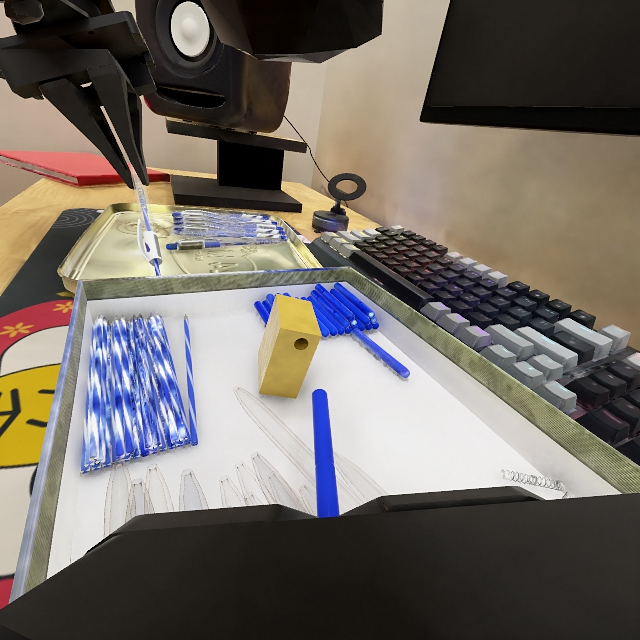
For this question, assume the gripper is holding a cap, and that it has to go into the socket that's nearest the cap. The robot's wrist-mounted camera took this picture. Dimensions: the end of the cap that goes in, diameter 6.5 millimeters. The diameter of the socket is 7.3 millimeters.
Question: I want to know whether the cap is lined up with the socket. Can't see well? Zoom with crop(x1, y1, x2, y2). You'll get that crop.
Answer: crop(240, 330, 380, 470)
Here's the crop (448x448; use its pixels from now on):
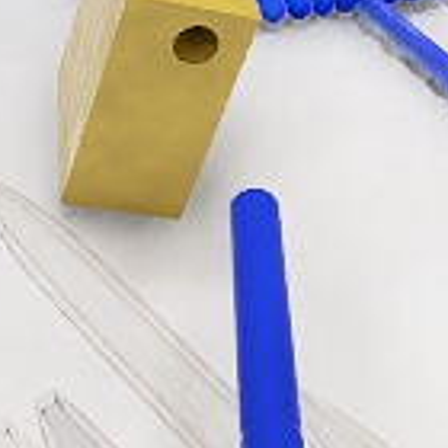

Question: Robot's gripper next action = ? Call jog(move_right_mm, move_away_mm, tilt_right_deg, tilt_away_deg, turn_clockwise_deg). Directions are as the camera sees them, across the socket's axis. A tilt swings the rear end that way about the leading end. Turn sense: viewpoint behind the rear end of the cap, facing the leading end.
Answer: jog(-3.0, -2.3, 7, 1, 0)

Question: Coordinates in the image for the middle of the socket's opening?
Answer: [196, 45]

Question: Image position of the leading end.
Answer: [254, 205]

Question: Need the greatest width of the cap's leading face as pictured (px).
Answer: 50 px

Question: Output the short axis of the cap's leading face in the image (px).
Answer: 37 px

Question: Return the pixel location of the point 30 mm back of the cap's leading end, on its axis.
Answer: [269, 404]

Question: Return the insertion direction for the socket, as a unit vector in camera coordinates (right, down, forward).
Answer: [-0.17, -0.51, 0.84]

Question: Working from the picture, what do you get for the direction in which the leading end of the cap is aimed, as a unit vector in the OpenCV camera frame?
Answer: [-0.05, -0.51, 0.86]

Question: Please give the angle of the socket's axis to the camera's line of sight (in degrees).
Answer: 35.6°

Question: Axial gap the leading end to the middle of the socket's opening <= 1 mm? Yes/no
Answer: no

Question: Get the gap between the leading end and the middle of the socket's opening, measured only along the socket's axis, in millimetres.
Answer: 34.6 mm

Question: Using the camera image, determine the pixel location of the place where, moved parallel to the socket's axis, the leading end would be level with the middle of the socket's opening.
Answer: [217, 52]
